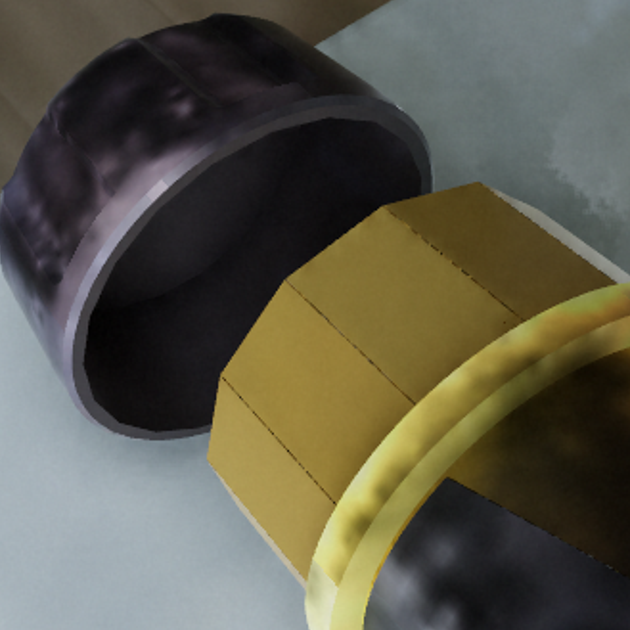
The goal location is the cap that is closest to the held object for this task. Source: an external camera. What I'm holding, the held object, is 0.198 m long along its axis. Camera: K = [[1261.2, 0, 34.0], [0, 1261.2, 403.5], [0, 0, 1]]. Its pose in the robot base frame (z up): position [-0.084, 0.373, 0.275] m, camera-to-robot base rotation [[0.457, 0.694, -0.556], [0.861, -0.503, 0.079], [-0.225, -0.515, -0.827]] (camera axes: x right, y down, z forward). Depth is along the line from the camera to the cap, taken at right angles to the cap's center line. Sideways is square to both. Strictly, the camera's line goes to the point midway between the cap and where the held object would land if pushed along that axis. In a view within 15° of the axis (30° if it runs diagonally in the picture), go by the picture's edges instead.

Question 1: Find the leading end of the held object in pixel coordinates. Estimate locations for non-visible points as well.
(384, 365)
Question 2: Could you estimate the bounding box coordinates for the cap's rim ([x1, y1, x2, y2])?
[85, 118, 418, 429]
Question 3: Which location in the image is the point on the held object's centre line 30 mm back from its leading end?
(576, 548)
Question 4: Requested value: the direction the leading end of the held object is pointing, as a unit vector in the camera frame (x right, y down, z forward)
[-0.43, -0.60, 0.67]
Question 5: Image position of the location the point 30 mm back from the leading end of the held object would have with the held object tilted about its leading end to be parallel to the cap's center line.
(572, 567)
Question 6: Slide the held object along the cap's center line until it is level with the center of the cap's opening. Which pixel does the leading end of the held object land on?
(290, 264)
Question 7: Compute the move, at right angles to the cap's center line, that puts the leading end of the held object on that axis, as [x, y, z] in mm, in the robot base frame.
[0.0, -4.8, -0.8]
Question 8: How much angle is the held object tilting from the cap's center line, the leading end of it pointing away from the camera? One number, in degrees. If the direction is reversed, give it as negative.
6.0
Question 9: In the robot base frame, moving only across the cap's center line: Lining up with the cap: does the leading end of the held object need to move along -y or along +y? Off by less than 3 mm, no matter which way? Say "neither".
-y
